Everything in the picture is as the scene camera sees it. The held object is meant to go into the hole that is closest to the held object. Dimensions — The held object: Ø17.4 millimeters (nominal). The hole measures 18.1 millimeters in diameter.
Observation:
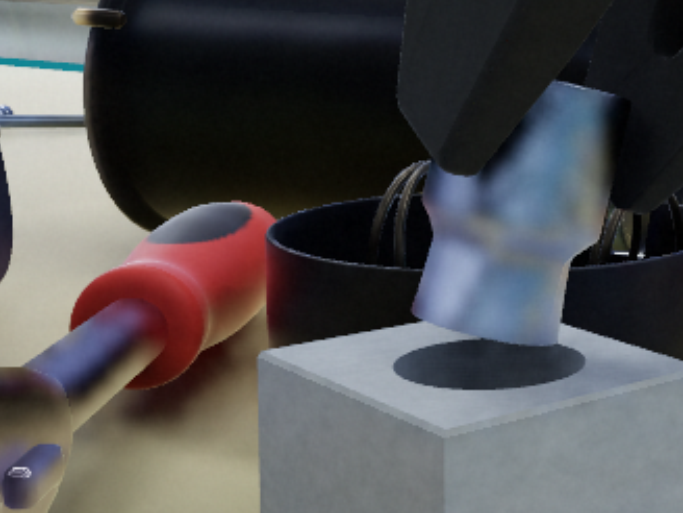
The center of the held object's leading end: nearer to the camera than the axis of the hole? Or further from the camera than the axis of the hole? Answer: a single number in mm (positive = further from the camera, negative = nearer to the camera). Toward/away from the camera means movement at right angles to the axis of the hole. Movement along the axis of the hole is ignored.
2.1

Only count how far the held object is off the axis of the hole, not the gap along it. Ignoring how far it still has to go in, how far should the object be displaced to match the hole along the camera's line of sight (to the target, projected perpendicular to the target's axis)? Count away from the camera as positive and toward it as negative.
-2.1 mm

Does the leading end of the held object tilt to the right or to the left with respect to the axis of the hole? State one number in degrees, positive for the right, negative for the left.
-14

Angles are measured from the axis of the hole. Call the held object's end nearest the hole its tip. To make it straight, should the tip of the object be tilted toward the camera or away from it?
The tip should be tilted 6° away from the camera.

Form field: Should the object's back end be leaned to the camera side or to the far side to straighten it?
The back end should be leaned 6° to the camera side.

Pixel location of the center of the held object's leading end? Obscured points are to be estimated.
(484, 327)

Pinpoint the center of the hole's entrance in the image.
(490, 362)

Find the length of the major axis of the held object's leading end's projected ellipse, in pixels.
149

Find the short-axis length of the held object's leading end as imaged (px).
21

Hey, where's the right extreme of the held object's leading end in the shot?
(557, 343)

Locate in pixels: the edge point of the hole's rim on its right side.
(586, 359)

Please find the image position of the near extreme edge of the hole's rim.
(490, 390)

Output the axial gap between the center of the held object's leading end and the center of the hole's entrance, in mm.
2.9

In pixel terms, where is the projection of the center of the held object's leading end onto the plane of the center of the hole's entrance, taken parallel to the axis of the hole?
(484, 356)

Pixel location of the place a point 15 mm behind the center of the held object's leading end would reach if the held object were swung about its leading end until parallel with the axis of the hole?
(484, 174)

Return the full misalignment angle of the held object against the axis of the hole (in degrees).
15
